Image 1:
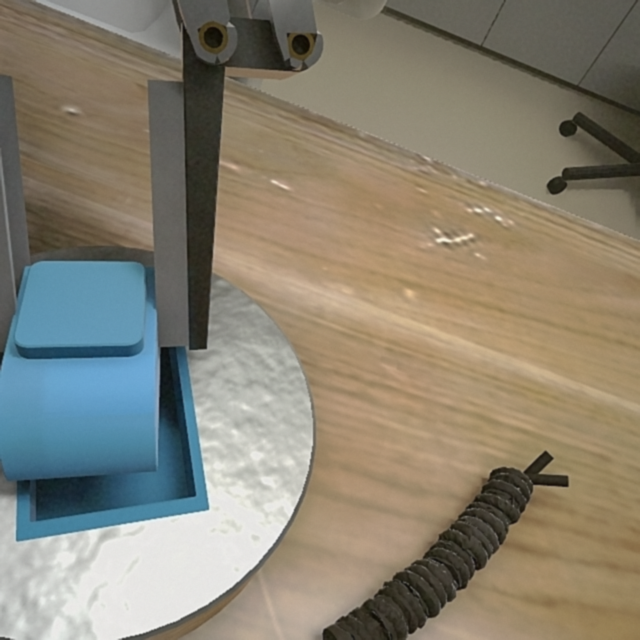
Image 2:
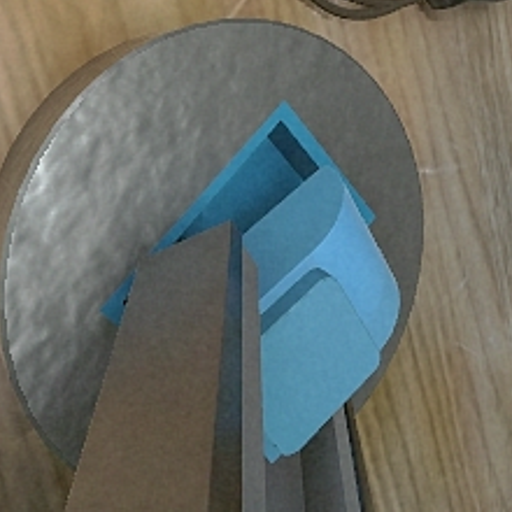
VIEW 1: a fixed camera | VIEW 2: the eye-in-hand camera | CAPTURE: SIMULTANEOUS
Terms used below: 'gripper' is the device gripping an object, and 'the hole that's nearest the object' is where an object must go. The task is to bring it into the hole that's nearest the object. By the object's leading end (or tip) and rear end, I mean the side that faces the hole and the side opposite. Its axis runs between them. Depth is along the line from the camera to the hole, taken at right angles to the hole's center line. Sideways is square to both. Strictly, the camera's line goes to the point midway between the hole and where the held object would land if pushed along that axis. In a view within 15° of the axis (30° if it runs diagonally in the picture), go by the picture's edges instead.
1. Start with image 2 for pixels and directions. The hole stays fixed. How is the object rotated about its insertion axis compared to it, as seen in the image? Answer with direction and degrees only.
clockwise 7.0 degrees

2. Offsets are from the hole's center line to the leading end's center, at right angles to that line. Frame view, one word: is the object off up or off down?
down

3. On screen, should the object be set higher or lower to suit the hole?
higher

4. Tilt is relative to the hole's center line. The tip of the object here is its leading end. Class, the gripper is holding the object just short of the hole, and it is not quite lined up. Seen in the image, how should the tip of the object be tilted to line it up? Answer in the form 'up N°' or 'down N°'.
down 8.7°

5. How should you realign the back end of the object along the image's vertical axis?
Tilt it up

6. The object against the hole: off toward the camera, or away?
away

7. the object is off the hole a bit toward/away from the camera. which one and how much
away, 3.0 mm
